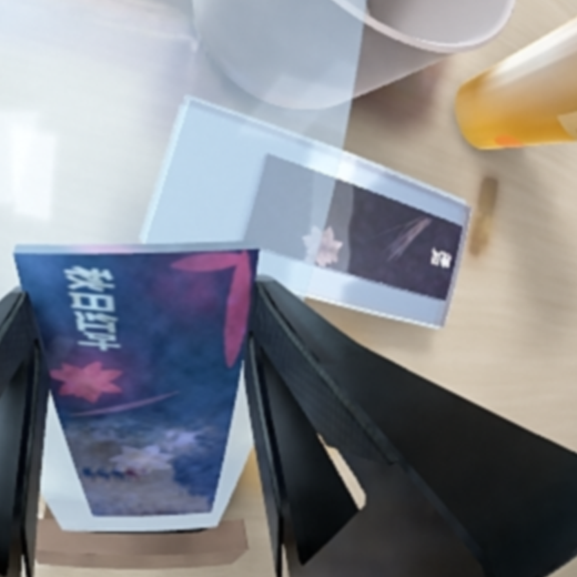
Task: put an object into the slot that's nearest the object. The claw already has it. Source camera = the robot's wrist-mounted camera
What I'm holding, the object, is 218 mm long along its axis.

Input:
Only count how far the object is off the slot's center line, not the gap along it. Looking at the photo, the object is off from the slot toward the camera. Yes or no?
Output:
Yes
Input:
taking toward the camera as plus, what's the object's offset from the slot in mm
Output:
+5 mm
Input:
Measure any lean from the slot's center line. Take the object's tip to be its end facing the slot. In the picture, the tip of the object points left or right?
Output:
right
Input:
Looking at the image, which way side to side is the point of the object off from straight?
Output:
Right
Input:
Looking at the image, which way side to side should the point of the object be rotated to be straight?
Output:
Left
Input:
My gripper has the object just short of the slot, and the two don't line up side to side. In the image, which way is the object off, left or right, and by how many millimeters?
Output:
Right, 2 mm
